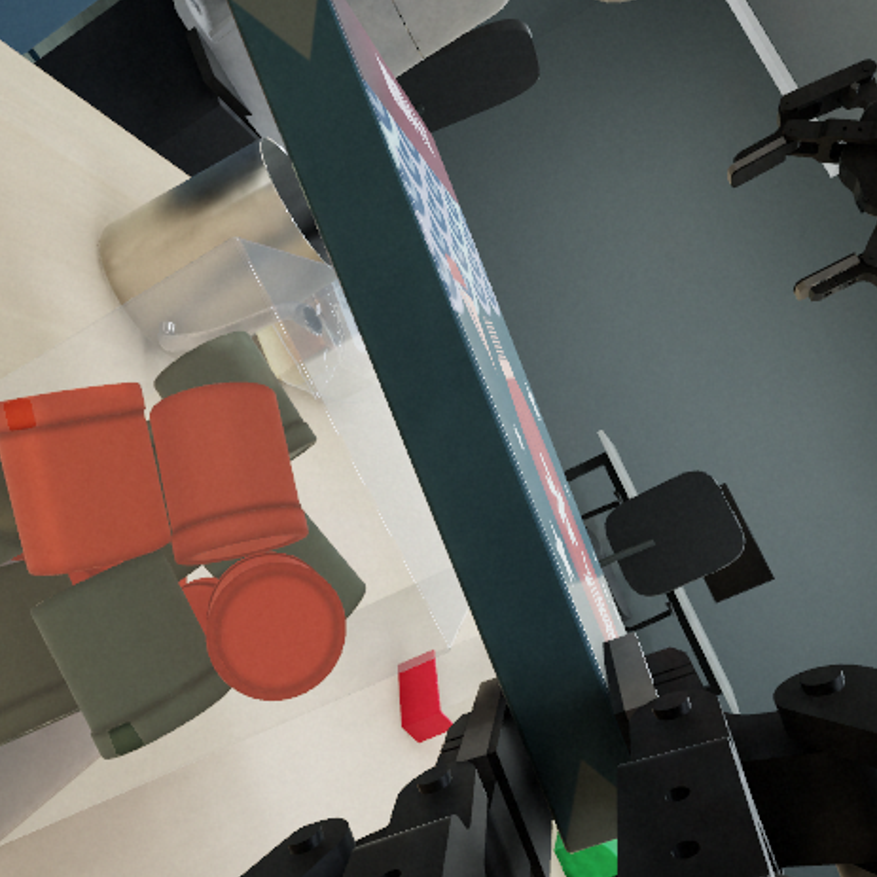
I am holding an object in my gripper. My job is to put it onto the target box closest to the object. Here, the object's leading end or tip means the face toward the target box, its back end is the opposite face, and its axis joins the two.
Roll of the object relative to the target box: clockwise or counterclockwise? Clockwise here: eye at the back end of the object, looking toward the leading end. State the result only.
Clockwise
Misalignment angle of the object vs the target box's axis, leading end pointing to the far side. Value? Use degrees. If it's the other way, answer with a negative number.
-1
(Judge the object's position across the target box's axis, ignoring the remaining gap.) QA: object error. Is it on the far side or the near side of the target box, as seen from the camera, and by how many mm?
Near side, 3.1 mm
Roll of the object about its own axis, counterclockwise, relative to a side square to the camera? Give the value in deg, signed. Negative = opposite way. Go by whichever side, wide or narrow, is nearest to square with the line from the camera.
0
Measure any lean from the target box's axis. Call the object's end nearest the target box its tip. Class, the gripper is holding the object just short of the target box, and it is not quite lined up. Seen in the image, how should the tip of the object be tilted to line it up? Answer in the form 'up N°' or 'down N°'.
down 5°
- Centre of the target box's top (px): [398, 424]
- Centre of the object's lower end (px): [449, 420]
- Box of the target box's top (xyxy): [232, 231, 501, 655]
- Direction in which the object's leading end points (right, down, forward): [-0.91, 0.35, 0.20]
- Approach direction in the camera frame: [-0.87, 0.43, 0.23]
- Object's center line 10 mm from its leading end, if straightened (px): [489, 400]
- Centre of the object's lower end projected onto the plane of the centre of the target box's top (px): [404, 443]
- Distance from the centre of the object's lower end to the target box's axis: 5.5 mm
